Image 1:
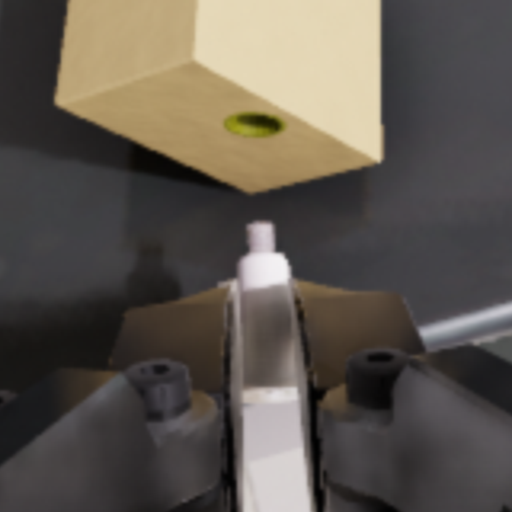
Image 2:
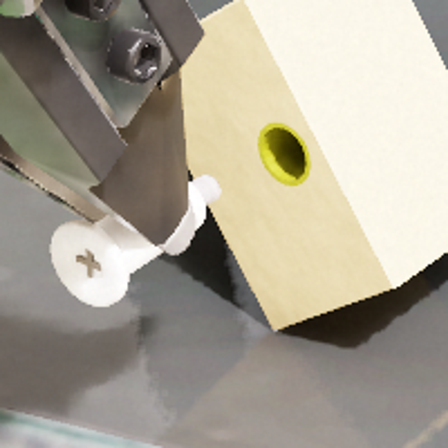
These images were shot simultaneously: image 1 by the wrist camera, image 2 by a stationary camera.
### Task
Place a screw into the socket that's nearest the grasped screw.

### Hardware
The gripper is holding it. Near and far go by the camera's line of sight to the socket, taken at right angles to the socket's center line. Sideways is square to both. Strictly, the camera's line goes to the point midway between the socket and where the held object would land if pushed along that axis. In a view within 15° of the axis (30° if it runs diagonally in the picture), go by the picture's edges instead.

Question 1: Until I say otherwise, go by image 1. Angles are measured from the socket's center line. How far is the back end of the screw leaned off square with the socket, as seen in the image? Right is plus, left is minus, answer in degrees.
5°

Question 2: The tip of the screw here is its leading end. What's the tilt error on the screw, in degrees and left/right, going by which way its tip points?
5° left

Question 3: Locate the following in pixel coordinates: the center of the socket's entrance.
(254,125)

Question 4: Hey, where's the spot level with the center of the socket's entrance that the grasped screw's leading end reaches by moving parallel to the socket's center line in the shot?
(264,118)

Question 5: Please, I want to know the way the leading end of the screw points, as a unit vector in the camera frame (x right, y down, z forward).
[-0.06, -0.87, 0.49]

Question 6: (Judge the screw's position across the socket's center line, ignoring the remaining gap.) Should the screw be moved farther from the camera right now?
Yes

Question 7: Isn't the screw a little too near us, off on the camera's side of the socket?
Yes

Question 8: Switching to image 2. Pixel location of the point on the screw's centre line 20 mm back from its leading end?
(105,253)

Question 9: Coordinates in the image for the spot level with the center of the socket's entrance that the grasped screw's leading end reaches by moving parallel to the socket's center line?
(292,142)

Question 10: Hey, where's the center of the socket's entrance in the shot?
(284,154)

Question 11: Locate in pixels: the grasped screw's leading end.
(210,186)

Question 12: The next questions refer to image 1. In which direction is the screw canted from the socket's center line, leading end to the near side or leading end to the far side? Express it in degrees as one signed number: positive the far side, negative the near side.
0

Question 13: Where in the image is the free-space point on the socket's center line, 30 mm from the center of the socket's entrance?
(245,326)

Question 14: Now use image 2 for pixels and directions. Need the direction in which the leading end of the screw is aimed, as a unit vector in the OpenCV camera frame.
[0.44, -0.35, 0.83]

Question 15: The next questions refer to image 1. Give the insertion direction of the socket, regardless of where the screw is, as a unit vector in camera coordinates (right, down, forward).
[0.04, -0.87, 0.49]

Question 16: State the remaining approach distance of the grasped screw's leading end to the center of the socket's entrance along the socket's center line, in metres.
0.016 m

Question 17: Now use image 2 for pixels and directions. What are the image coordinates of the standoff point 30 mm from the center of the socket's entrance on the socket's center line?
(123,241)

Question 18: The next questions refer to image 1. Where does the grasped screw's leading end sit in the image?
(260,224)

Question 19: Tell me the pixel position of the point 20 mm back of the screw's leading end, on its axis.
(268,369)

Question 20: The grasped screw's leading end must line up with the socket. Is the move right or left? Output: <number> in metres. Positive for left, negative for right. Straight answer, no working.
0.001

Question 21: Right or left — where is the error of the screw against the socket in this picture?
Right
